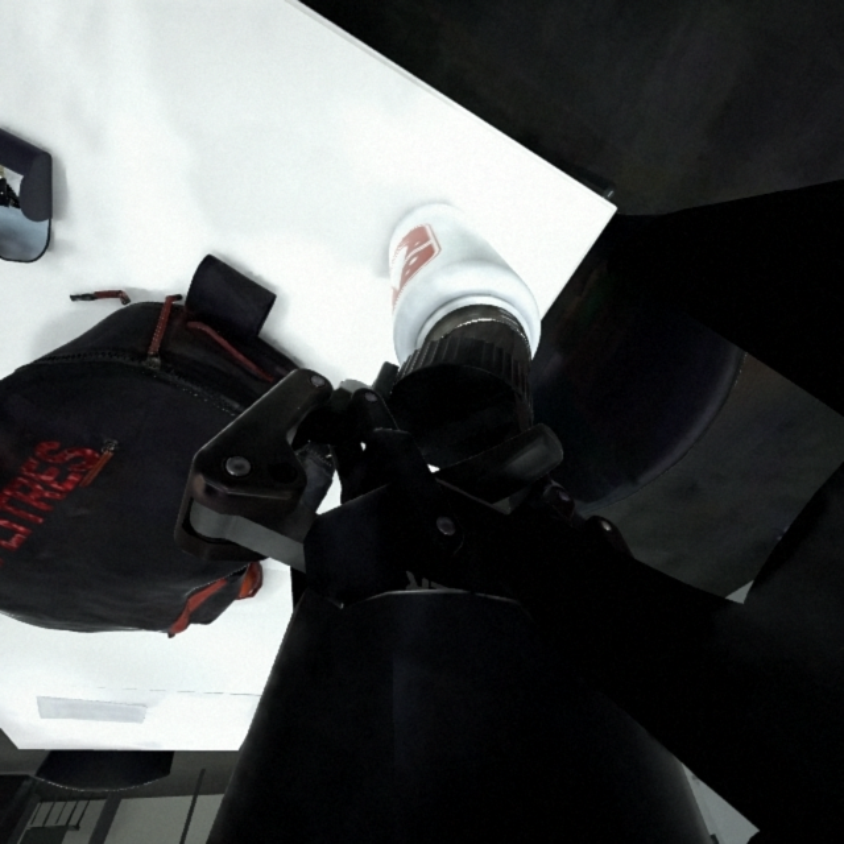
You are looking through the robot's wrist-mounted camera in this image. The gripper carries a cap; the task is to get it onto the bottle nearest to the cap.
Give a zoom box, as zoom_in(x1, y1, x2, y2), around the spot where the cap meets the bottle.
zoom_in(360, 250, 610, 500)
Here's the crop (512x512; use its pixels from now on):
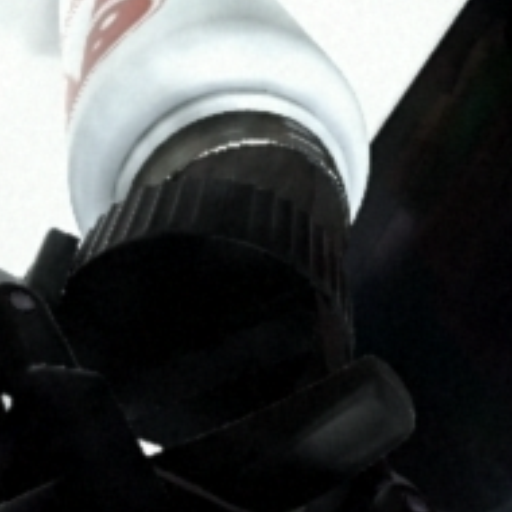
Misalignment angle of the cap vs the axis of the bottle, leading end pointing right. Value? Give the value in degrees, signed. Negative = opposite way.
16
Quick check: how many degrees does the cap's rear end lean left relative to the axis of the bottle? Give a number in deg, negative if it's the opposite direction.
16
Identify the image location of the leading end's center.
[207, 296]
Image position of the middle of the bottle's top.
[243, 243]
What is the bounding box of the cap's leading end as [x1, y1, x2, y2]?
[75, 174, 349, 392]
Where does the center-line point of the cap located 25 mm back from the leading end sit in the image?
[195, 365]
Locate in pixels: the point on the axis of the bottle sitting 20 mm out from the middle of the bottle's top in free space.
[259, 286]
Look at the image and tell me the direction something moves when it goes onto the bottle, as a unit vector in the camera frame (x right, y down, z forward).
[-0.08, -0.63, 0.78]
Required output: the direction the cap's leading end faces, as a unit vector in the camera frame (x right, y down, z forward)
[0.19, -0.68, 0.71]
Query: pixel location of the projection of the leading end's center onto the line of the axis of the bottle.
[255, 276]
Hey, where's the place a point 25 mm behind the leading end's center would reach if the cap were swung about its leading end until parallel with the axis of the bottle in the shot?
[225, 360]
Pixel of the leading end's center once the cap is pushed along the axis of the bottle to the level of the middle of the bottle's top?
[198, 262]
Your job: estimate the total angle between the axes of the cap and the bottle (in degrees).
16
